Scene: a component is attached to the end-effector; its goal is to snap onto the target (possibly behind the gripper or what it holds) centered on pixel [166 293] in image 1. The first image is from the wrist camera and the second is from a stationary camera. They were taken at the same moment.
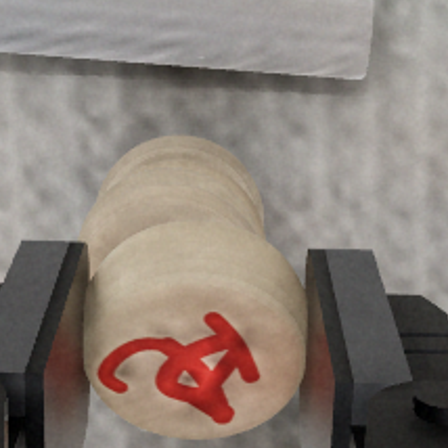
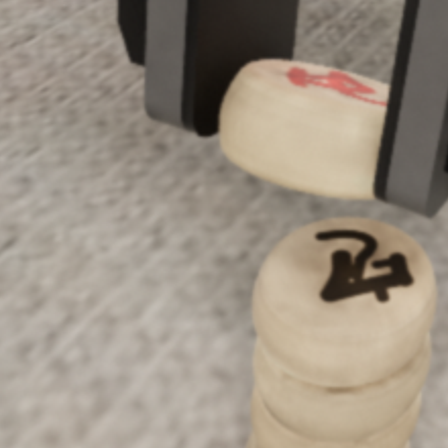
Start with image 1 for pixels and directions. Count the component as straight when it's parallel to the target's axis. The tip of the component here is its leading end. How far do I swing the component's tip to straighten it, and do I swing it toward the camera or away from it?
24°, away from the camera

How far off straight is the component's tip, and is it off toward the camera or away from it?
24°, toward the camera

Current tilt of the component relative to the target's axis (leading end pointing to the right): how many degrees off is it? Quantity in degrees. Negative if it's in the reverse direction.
-4

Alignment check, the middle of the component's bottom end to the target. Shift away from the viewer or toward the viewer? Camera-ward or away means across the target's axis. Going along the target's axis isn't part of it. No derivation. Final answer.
away

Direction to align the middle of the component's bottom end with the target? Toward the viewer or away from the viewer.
away

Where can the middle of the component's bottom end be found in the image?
[197, 298]

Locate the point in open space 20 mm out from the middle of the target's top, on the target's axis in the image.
[157, 341]

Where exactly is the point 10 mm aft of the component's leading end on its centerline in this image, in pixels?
[194, 359]

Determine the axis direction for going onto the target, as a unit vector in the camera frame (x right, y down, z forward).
[0.01, -0.27, 0.96]

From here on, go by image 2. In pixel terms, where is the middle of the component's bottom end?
[314, 168]

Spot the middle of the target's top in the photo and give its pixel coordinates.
[350, 268]

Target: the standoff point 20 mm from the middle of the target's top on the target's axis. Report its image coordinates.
[363, 155]

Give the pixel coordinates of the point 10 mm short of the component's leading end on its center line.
[335, 94]

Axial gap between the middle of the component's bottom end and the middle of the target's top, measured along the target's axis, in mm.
19.3 mm

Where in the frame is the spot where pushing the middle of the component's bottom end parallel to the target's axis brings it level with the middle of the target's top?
[304, 280]

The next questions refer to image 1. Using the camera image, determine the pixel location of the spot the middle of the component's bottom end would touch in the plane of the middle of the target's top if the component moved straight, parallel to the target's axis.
[202, 256]

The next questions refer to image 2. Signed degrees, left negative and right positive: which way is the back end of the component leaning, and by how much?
+10°

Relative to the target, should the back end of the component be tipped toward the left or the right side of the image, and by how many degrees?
Toward the left side, 10 degrees
